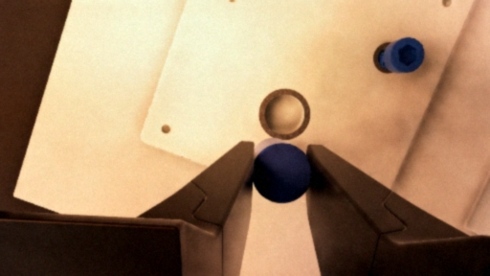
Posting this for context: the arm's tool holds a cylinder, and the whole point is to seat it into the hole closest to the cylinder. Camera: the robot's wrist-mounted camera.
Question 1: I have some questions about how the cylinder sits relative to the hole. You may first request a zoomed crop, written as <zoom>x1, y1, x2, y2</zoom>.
<zoom>190, 60, 370, 240</zoom>
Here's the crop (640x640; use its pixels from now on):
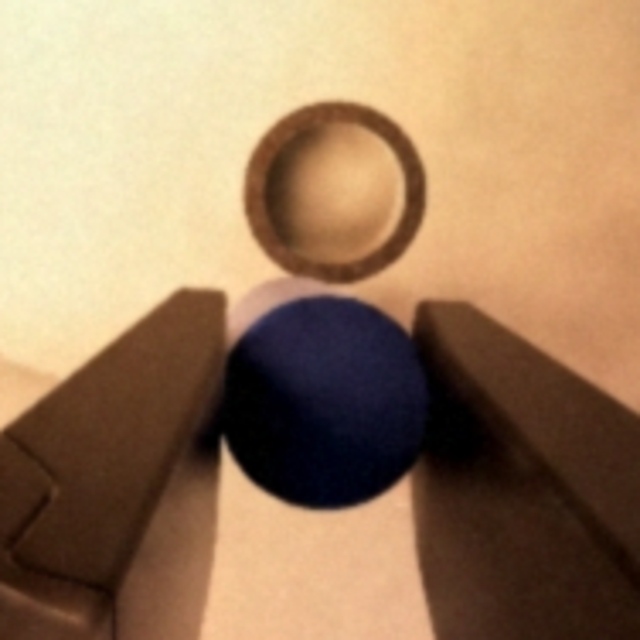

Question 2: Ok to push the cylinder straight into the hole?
No. Tilt the cylinder's rear end 6° toward the bottom of the picture, pivoting on its leading end. Move the cylinder 5.9 mm right and 15.8 mm toward the top of the picture. Then guide it straight in.
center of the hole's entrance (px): [334, 194]
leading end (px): [292, 348]
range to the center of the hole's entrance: 16.1 cm
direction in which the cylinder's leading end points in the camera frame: [0.02, -0.03, 1.00]
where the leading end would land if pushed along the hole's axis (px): [284, 324]
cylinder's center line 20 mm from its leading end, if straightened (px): [306, 388]
